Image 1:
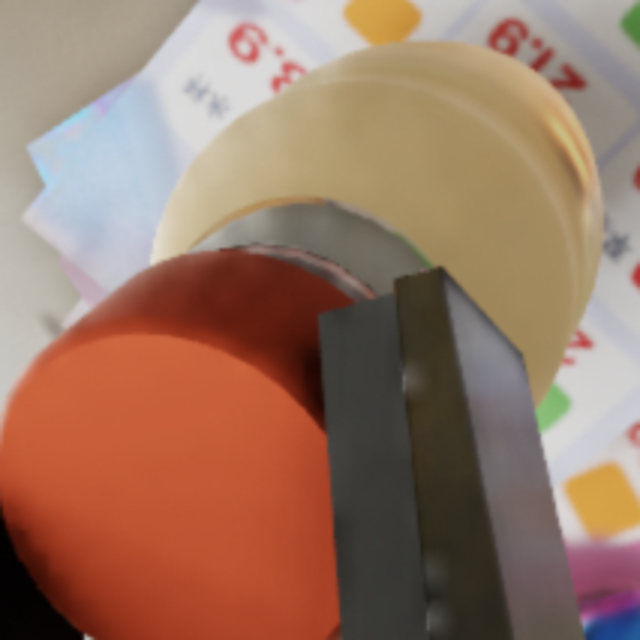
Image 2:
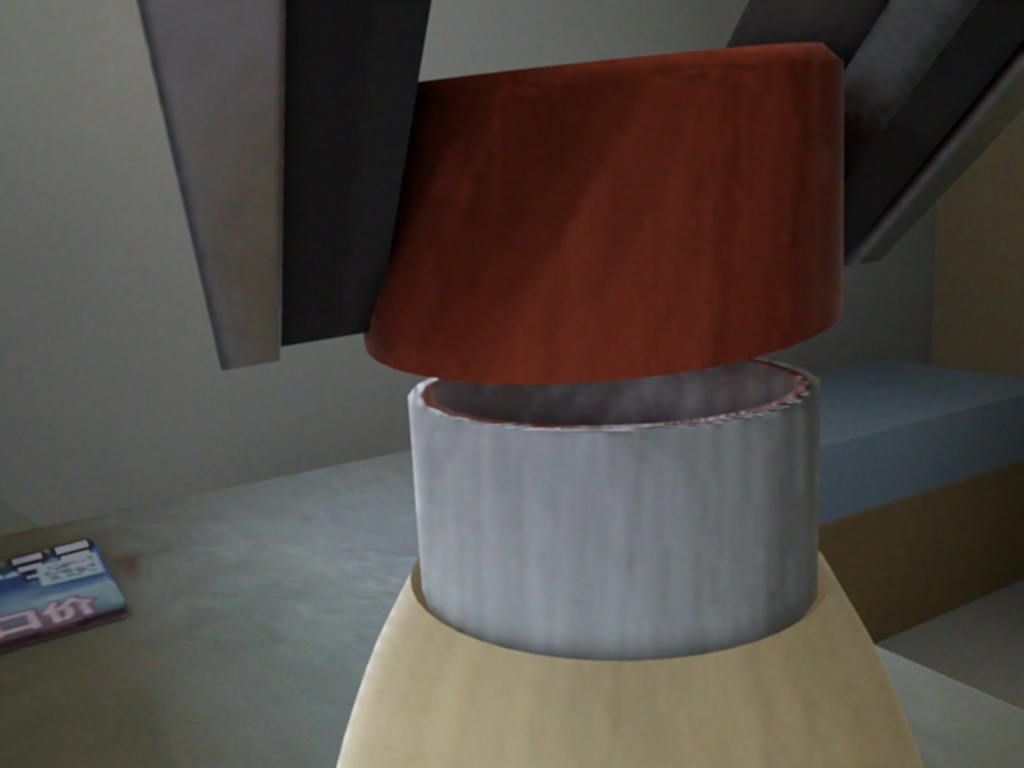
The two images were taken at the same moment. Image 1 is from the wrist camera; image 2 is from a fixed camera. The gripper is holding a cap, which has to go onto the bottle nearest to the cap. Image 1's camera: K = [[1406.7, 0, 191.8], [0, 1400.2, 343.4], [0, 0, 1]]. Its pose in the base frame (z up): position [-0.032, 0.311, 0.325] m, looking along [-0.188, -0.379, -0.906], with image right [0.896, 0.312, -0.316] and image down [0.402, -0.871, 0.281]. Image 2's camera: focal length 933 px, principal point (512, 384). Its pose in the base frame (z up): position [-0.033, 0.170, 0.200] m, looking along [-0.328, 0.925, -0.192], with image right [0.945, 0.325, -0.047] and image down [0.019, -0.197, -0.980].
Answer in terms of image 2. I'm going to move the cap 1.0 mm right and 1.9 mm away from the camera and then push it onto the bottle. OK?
No. Tilt the cap's back end 2° right and 6° away from the camera, pivoting on its leading end. Then make that move, and guide it straight on.
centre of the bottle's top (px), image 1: (268, 393)
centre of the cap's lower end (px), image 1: (242, 427)
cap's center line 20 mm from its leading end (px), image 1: (171, 515)
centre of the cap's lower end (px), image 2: (597, 314)
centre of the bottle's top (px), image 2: (610, 382)
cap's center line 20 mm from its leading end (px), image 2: (578, 70)
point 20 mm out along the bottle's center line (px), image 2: (604, 152)
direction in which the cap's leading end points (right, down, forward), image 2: [0.10, 0.95, 0.29]
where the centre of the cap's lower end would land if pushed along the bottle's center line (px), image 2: (599, 386)
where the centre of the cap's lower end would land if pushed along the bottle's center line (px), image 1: (258, 408)
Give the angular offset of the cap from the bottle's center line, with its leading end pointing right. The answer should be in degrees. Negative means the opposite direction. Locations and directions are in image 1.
3
